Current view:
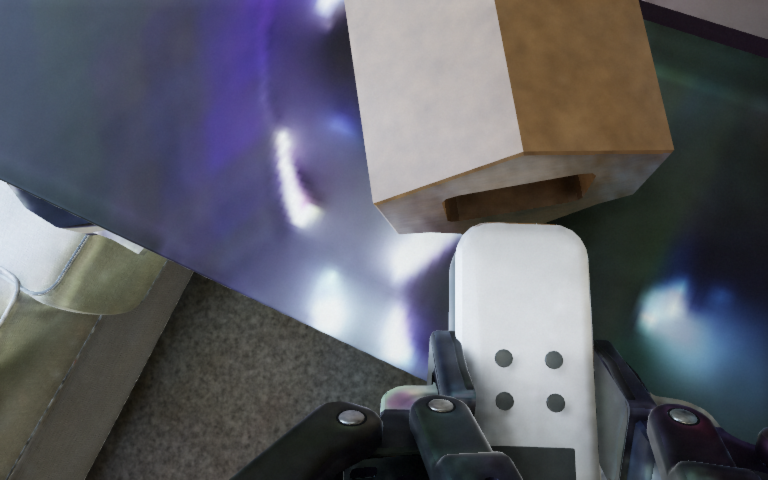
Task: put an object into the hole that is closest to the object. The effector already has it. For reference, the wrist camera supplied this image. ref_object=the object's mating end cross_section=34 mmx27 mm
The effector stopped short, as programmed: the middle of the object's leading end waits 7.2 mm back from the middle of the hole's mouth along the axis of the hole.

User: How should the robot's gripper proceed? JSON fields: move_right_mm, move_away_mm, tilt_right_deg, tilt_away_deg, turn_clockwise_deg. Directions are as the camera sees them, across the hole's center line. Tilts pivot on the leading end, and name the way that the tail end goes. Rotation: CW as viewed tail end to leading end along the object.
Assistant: {"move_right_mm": 2.2, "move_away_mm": -10.2, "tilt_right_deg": 8, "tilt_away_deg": 8, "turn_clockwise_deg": -9}
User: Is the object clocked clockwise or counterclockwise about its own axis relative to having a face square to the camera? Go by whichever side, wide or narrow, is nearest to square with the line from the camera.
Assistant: clockwise
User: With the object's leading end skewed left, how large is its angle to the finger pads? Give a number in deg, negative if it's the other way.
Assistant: 1.0
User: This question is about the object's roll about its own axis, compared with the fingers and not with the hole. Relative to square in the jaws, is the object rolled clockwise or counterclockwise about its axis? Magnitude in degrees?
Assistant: 0.1° clockwise
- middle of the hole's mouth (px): (515, 199)
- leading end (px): (514, 234)
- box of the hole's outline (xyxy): [440, 170, 599, 223]
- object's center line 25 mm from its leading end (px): (516, 323)
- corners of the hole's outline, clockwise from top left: (440, 198), (599, 170), (581, 200), (448, 223)
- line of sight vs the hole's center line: 77.5°
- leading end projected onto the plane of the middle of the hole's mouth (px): (509, 208)
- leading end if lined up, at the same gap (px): (520, 226)
